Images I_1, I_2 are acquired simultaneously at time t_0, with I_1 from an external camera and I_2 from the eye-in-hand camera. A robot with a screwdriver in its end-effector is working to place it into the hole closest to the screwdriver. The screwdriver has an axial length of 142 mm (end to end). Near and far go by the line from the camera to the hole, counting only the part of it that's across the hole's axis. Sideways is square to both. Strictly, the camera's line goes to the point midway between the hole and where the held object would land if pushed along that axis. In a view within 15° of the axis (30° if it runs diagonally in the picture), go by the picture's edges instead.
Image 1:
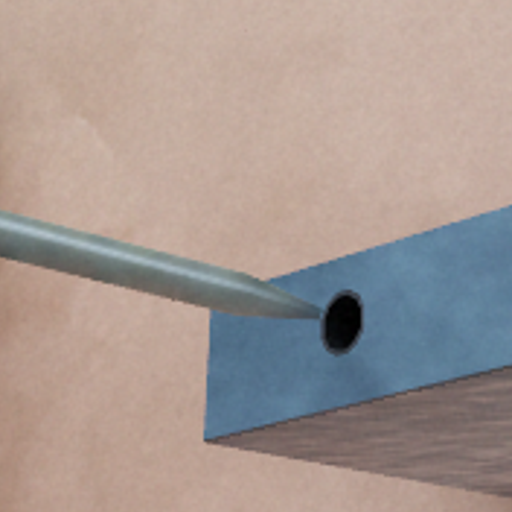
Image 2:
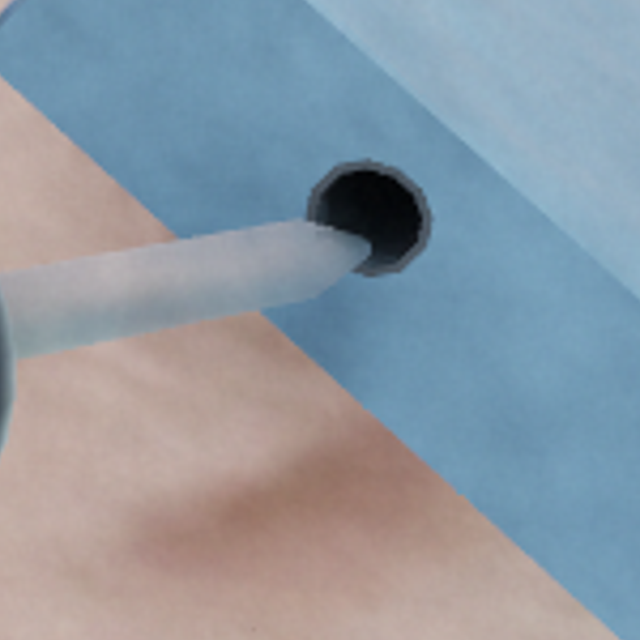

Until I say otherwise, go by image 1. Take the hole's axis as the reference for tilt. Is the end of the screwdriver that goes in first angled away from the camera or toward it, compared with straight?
toward
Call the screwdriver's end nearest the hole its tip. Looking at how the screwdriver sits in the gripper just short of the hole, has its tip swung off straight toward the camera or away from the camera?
Its tip has swung 20.0° toward the camera.
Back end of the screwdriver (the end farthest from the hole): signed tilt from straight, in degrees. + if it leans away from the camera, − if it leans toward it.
20.0°
